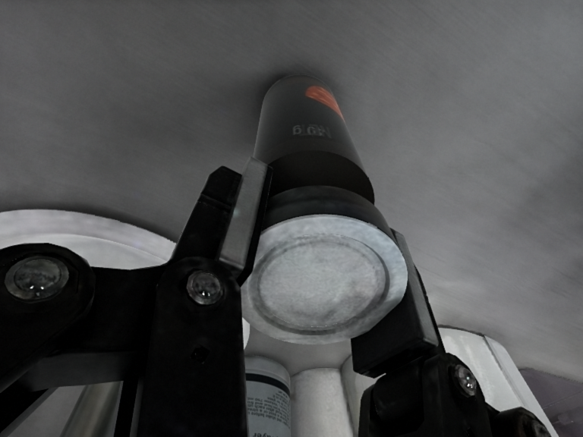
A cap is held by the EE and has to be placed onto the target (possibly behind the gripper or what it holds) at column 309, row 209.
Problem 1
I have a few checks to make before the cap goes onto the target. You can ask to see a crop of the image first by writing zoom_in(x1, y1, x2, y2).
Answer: zoom_in(210, 60, 480, 330)
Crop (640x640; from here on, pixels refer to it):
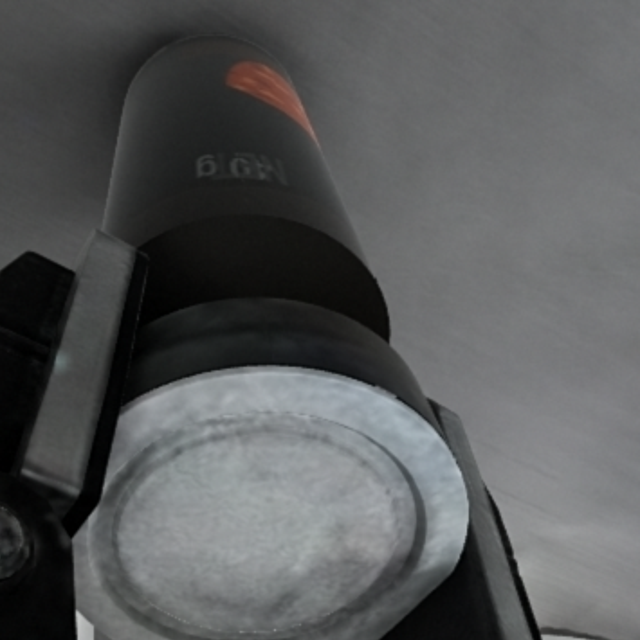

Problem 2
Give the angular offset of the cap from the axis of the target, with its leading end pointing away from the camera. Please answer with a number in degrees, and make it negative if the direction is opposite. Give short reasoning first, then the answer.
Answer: If it were straight, the cap would be seen about 44° from end-on
It's seen about 40° from end-on
Its back end leans 44 - 40 = 4° towards the camera, so its leading end points away from the camera
Answer: 4

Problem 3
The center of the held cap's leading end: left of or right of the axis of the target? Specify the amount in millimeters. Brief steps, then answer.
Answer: Leading end at (245, 460), target at (236, 354)
Gap along the axis ≈ 19.6 mm
Pushed straight on, it lands at (234, 355)
Its miss has a component of 1.5 px left
Scale that way ≈ 7.63 px/mm
Offset = 1.5 / 7.63 = 0.2 mm
Answer: Left, 0.2 mm
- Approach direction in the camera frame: [-0.02, -0.61, 0.79]
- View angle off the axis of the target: 36°
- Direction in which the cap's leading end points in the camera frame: [-0.01, -0.55, 0.84]
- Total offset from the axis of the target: 0.2 mm
